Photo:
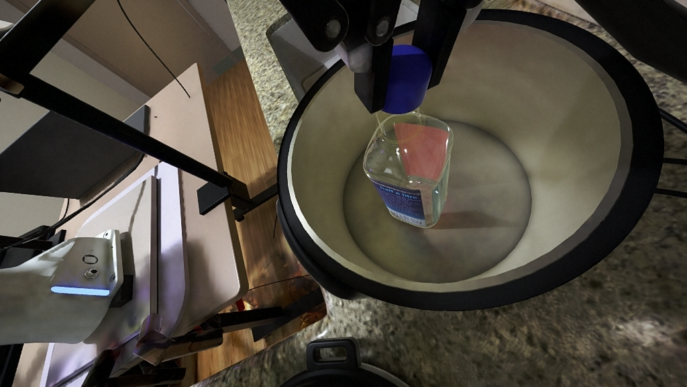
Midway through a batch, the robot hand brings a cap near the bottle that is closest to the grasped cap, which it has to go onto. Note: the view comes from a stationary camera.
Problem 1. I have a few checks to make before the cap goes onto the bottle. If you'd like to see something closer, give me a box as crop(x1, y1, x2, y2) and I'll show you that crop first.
crop(340, 50, 450, 160)
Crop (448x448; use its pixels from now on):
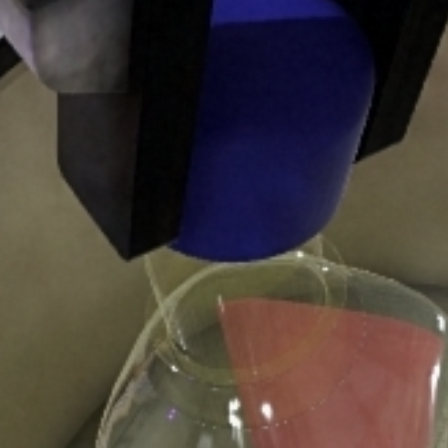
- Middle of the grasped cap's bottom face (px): (230, 177)
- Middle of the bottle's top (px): (228, 236)
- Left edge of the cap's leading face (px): (121, 190)
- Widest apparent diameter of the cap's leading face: 224 px
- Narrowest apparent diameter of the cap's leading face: 166 px
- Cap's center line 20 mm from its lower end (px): (253, 47)
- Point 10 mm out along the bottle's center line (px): (216, 185)
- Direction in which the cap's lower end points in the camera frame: [0.09, 0.37, 0.92]
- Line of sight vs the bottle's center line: 43.7 deg
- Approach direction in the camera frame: [0.36, 0.37, 0.85]
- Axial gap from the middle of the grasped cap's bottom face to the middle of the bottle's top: 7 mm
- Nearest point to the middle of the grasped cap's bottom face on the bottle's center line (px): (220, 201)
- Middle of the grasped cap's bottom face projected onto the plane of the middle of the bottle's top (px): (238, 213)
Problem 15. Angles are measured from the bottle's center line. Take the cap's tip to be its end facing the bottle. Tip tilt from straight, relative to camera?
2.8° away from the camera.
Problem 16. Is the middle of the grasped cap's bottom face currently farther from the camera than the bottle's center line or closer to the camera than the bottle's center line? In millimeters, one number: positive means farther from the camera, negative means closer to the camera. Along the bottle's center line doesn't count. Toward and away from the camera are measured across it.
4
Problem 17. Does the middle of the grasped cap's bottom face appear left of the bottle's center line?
No
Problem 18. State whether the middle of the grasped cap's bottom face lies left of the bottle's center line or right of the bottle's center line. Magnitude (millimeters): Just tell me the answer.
Right, 2 mm
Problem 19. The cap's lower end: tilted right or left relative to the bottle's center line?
Left
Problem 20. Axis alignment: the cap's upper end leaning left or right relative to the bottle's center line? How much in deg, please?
Right, 16.2 deg
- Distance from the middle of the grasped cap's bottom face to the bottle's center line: 4 mm
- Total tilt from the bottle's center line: 16.5 deg
